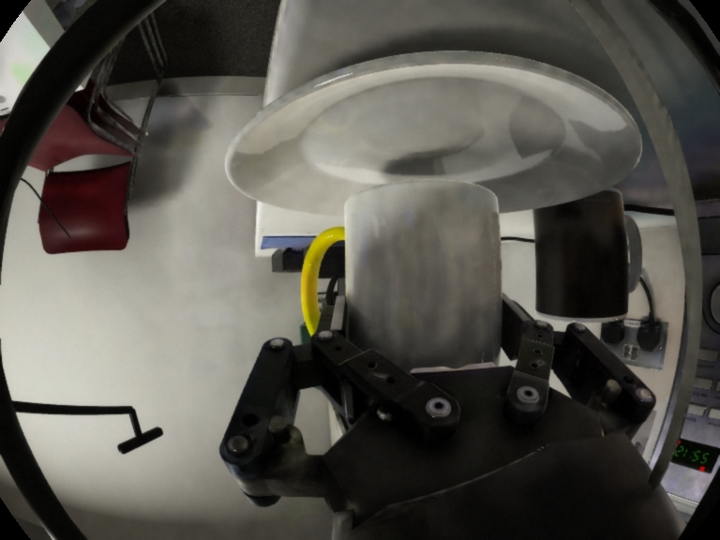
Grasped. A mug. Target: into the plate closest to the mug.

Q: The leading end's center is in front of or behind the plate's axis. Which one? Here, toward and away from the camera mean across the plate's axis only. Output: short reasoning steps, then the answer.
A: Leading end at (421, 201), plate at (436, 187)
Gap along the axis ≈ 3.8 mm
Pushed straight in, it lands at (420, 195)
Its miss has a component of 7.2 px away from the viewer
Scale that way ≈ 0.48 px/mm
Offset = 7.2 / 0.48 = 15.0 mm
Answer: behind
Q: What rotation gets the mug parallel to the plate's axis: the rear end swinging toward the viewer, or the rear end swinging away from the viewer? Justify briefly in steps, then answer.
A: If it were straight, the mug would be seen about 78° from end-on
It's seen about 76° from end-on
Its rear end leans 78 - 76 = 2° toward the viewer, so its leading end points away from the viewer
Answer: away
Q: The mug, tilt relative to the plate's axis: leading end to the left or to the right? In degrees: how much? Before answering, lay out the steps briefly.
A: Leading end at (421, 201)
50 mm back along its center line: (424, 296)
If it were straight, that would be at (424, 296)
The difference has a component of 0.0 px to the right
At about 1.89 px/mm, that's 0.0 / 1.89 = 0.0 mm
Its rear end leans asin(0.0 / 50) = 0° that way
Answer: 0 deg
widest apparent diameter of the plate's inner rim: 404 px
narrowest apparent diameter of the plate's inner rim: 149 px
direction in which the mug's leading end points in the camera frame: [-0.02, -1.00, 0.02]
